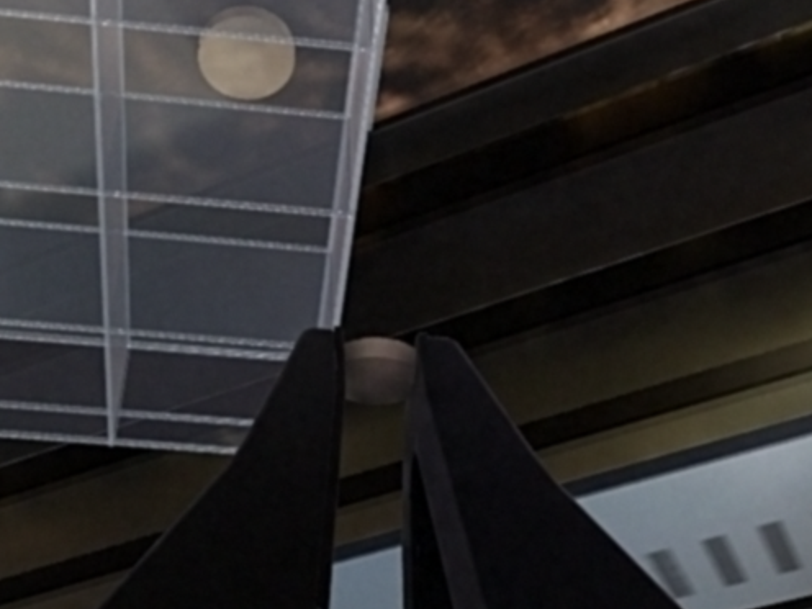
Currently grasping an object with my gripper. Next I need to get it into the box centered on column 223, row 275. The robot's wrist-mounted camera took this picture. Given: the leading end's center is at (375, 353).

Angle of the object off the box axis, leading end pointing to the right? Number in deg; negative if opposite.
0.0

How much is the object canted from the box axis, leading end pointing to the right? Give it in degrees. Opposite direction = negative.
0.0

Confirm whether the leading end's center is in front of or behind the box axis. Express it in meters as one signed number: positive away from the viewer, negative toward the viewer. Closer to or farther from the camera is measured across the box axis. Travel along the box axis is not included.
-0.0038

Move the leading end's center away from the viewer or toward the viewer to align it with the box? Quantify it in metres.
Away, 0.0038 m

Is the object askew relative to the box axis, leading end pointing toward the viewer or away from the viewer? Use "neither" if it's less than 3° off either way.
Toward

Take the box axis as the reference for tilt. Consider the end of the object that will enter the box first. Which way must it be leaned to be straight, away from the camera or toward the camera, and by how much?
Away from the camera, 13.5°

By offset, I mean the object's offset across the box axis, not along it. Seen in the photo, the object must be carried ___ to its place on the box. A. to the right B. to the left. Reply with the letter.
B

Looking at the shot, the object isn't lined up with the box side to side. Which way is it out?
Right

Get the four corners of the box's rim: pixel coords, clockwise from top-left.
(104, 195), (347, 216), (329, 346), (109, 329)

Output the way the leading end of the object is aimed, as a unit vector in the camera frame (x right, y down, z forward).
[0.02, -0.87, 0.49]

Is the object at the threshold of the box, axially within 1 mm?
No

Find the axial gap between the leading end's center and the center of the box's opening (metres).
0.0157 m

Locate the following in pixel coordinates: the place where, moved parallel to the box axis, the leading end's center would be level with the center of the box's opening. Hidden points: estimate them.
(375, 263)
